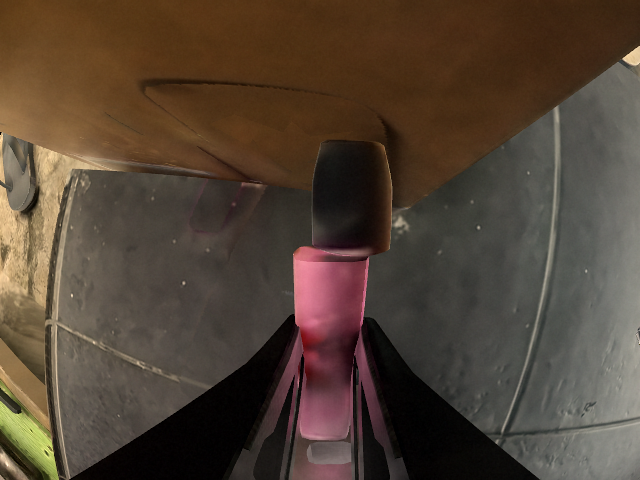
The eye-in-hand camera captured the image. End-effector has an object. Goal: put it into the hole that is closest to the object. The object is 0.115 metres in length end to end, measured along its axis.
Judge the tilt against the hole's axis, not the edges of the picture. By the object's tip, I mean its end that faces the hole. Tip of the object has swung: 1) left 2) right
1
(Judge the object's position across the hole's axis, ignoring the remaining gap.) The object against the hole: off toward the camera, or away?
away
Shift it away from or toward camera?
Toward
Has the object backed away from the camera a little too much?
Yes
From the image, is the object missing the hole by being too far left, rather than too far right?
Yes
